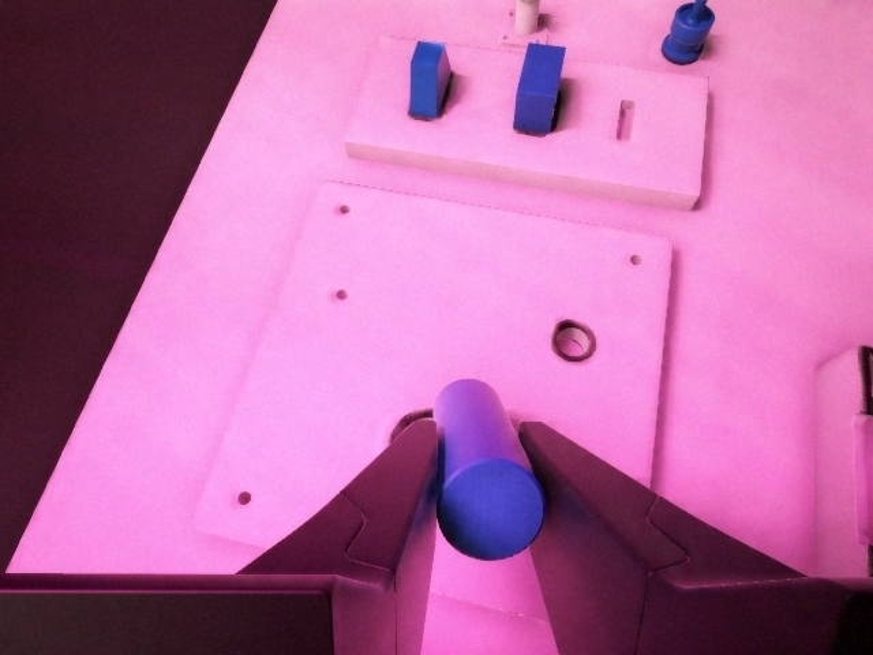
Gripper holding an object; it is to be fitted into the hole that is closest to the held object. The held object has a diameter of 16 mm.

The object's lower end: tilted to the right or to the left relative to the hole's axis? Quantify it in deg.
Left, 3.6 deg
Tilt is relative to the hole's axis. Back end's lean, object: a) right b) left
a
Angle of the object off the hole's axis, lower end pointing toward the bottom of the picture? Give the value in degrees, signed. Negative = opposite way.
-31.0
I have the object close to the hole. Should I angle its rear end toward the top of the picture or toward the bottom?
Top
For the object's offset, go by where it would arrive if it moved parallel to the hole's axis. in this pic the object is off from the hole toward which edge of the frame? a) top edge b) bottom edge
a
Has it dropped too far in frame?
No
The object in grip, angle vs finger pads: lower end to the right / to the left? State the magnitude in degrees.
0.0 deg
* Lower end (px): (467, 412)
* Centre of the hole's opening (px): (429, 449)
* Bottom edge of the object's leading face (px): (467, 445)
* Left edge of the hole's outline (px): (396, 449)
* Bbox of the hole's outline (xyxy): [396, 417, 461, 482]
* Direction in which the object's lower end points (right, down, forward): [-0.02, -0.15, 0.99]
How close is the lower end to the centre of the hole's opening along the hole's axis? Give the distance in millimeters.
Unclear from nearly end-on: roughly 15 to 32 mm. A look from the side would settle it.
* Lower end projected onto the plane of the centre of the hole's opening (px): (468, 431)
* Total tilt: 31.3 deg
